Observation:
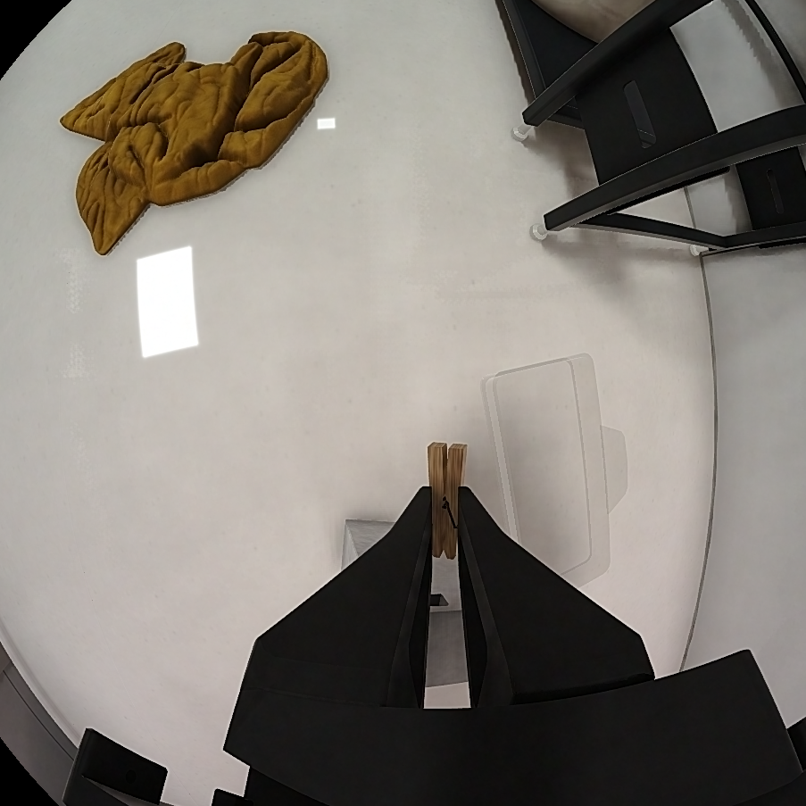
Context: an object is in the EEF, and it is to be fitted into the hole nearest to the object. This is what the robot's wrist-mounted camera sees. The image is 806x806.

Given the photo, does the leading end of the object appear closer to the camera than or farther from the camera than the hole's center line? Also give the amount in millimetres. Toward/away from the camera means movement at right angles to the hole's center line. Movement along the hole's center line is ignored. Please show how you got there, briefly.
Leading end at (445, 553), hole at (431, 600)
Gap along the axis ≈ 17.4 mm
Pushed straight in, it lands at (437, 598)
Its miss has a component of 2.6 px farther from the camera
Scale that way ≈ 1.44 px/mm
Offset = 2.6 / 1.44 = 1.8 mm
Answer: 1.8 mm farther
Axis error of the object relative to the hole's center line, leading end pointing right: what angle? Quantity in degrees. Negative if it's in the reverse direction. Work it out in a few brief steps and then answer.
Leading end at (445, 553)
30 mm back along its center line: (447, 466)
If it were straight, that would be at (460, 465)
The difference has a component of 12.3 px left
At about 3.29 px/mm, that's 12.3 / 3.29 = 3.7 mm
Its rear end leans asin(3.7 / 30) = 7° that way, so its leading end points right
Answer: 7
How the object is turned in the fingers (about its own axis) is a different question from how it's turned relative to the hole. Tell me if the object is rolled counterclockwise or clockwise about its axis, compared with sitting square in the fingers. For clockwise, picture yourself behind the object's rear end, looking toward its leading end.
Clockwise
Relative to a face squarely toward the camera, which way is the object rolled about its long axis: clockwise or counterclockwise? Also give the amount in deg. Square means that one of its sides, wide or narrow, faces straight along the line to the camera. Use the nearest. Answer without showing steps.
12 deg clockwise
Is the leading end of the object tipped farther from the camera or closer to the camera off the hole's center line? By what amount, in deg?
7 deg farther
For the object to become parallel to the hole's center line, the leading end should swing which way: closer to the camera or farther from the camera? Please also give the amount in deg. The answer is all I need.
7 deg closer
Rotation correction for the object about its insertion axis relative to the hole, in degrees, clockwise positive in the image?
-33
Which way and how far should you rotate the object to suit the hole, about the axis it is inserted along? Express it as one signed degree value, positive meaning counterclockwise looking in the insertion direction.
+33°
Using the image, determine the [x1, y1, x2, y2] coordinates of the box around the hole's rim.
[414, 593, 448, 606]
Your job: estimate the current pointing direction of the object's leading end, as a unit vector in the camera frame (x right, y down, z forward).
[-0.02, 0.99, 0.14]
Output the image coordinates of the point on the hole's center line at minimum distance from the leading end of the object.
(439, 555)
